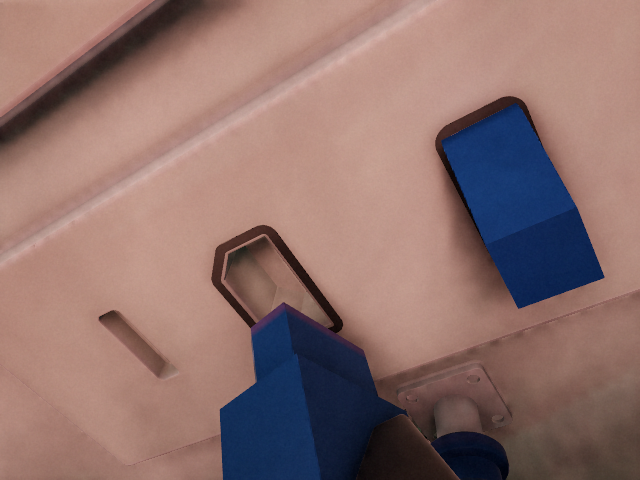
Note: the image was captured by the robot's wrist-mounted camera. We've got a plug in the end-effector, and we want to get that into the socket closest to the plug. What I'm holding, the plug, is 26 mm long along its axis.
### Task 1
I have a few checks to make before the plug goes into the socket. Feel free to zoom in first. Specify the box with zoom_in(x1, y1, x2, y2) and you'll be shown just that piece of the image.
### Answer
zoom_in(110, 90, 500, 480)
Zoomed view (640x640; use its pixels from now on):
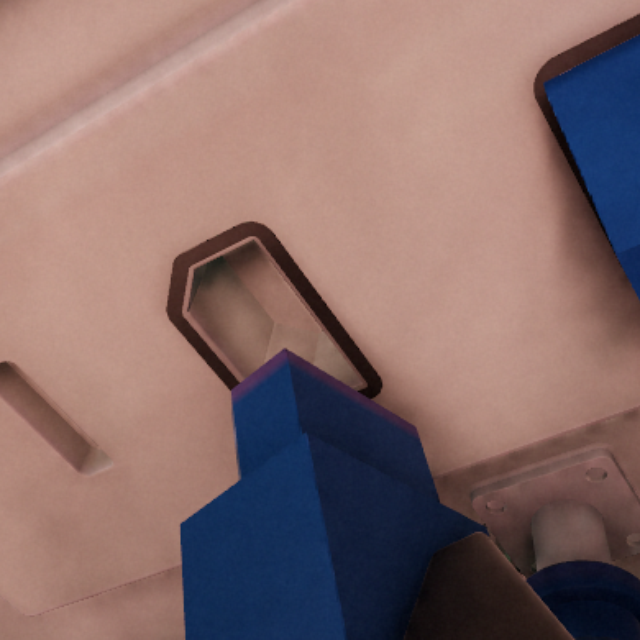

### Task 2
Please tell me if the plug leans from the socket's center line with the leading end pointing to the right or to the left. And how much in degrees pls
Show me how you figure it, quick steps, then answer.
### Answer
Leading end at (319, 416)
10 mm back along its center line: (342, 523)
If it were straight, that would be at (304, 514)
The difference has a component of 39.9 px to the right
At about 13.62 px/mm, that's 39.9 / 13.62 = 2.9 mm
Its rear end leans asin(2.9 / 10) = 17° that way, so its leading end points to the left
=> left, 17 degrees

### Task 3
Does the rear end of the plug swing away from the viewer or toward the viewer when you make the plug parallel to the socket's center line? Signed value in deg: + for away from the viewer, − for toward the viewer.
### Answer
-5

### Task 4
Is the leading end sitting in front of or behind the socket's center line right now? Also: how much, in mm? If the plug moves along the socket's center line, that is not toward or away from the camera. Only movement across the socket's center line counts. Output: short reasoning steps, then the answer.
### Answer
Leading end at (319, 416), socket at (265, 336)
Gap along the axis ≈ 10.2 mm
Pushed straight in, it lands at (331, 338)
Its miss has a component of 10.9 px toward the viewer
Scale that way ≈ 8.29 px/mm
Offset = 10.9 / 8.29 = 1.3 mm
=> in front, 1.3 mm

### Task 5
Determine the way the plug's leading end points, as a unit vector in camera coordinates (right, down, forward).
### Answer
[-0.19, -0.63, 0.75]

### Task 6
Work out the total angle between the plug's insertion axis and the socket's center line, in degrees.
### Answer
18 degrees
